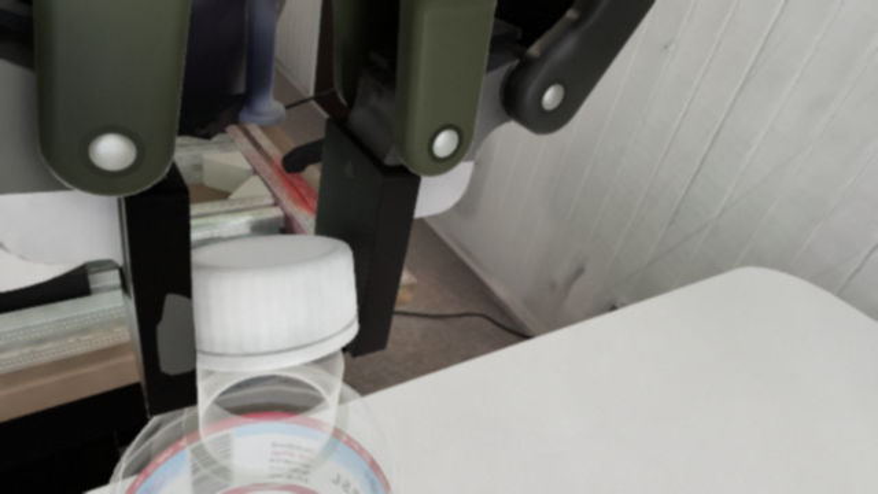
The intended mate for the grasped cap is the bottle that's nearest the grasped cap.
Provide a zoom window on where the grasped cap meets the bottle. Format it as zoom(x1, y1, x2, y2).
zoom(70, 174, 390, 494)
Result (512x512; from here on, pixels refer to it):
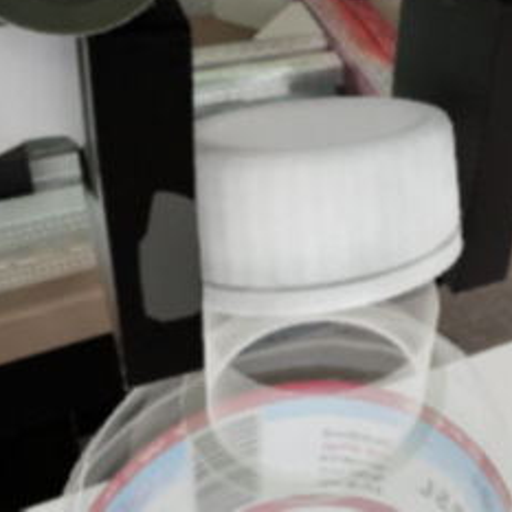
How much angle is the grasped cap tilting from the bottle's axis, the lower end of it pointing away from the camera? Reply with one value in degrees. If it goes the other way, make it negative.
-23
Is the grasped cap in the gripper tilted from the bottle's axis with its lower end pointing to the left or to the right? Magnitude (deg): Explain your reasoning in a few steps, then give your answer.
Lower end at (324, 255)
10 mm back along its center line: (315, 162)
If it were straight, that would be at (329, 181)
The difference has a component of 15.7 px to the left
At about 10.52 px/mm, that's 15.7 / 10.52 = 1.5 mm
Its tail end leans asin(1.5 / 10) = 9° that way, so its lower end points to the right
Final answer: 9 degrees right
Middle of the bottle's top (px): (320, 379)
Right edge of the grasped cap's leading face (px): (461, 238)
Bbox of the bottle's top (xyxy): [180, 286, 447, 497]
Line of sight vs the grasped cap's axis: 69 degrees
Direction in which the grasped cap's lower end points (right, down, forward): [0.03, 0.97, 0.23]
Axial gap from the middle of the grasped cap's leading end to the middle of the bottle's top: 20.7 mm
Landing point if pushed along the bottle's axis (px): (317, 383)
